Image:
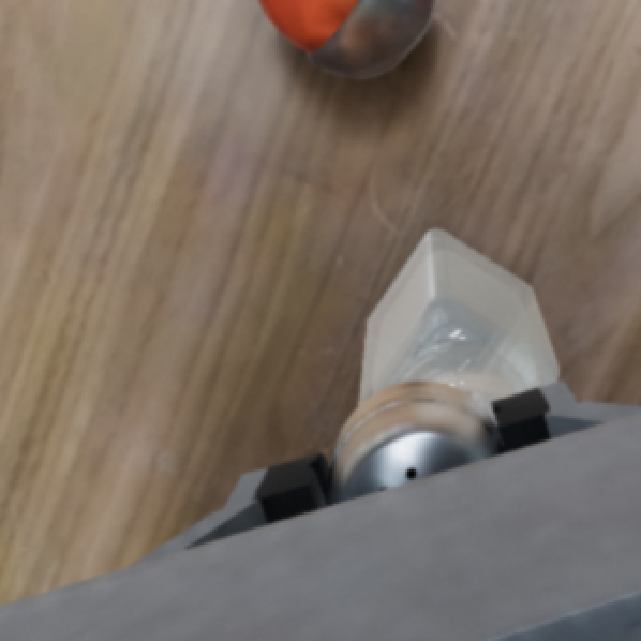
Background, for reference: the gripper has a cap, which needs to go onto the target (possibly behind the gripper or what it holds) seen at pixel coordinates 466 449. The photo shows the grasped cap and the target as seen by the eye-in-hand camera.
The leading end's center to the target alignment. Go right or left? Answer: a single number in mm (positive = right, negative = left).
+9
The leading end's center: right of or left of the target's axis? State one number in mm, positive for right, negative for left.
-9
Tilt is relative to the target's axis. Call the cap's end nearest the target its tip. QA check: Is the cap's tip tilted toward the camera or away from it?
The tip is tilted 7° away from the camera.
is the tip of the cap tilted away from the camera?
yes
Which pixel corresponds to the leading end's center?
[420, 462]
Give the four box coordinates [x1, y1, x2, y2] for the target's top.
[391, 380, 540, 514]
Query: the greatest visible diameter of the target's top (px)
150 px
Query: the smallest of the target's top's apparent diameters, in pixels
133 px
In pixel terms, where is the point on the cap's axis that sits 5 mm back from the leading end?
[420, 473]
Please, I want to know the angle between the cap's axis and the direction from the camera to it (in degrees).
22°
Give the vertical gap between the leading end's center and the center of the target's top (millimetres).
5 mm
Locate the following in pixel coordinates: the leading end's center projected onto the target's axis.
[468, 461]
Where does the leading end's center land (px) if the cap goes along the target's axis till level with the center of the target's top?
[420, 450]
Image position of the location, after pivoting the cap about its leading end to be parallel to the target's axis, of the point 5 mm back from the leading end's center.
[419, 476]
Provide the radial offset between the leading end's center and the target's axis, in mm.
9 mm
